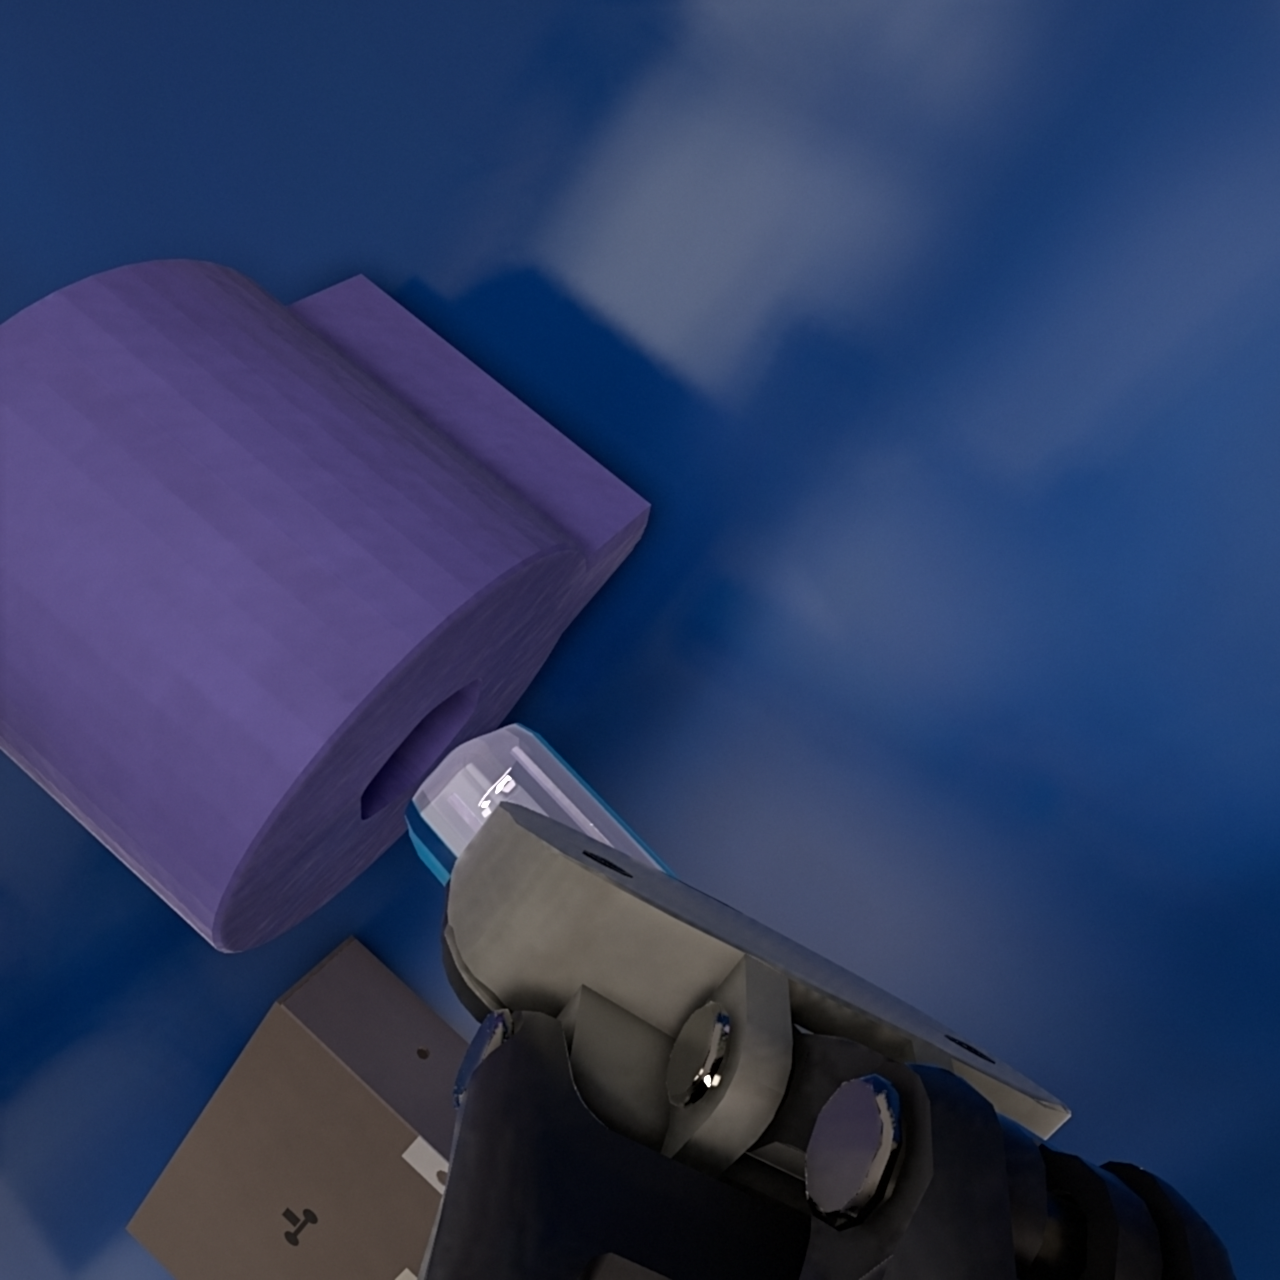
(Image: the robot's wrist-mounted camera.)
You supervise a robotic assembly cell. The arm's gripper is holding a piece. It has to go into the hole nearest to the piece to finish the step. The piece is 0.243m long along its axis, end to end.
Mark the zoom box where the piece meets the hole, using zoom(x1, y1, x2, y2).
zoom(310, 610, 560, 860)
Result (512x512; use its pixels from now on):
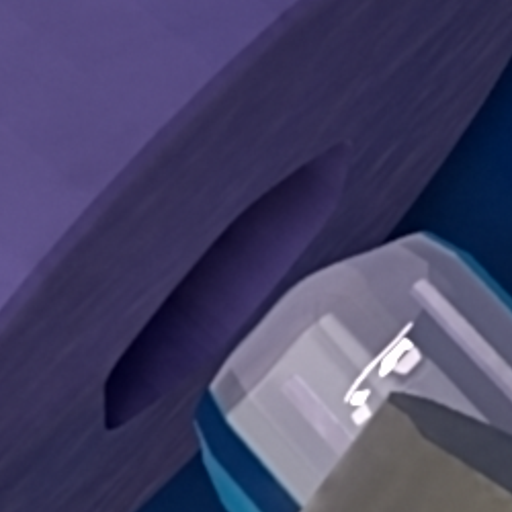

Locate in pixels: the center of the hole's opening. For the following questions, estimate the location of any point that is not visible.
(230, 285)

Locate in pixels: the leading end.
(302, 330)

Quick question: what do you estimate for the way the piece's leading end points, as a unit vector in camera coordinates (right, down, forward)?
[-0.68, -0.64, 0.35]

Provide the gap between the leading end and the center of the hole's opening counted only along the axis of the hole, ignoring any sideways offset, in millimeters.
5.4

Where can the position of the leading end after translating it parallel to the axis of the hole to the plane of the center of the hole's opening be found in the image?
(243, 278)

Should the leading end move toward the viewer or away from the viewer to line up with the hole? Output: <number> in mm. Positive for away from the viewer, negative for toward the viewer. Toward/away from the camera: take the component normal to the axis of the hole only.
-1.6

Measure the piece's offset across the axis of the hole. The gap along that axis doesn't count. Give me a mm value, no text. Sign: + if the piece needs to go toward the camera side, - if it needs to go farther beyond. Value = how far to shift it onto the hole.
1.6

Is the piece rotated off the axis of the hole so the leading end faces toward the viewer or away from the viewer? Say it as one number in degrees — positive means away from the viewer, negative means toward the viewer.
12

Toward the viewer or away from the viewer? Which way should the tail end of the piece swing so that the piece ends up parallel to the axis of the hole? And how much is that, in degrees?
12 deg away

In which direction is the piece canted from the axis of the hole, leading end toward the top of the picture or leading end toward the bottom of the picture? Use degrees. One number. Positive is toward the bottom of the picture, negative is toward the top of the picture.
-6
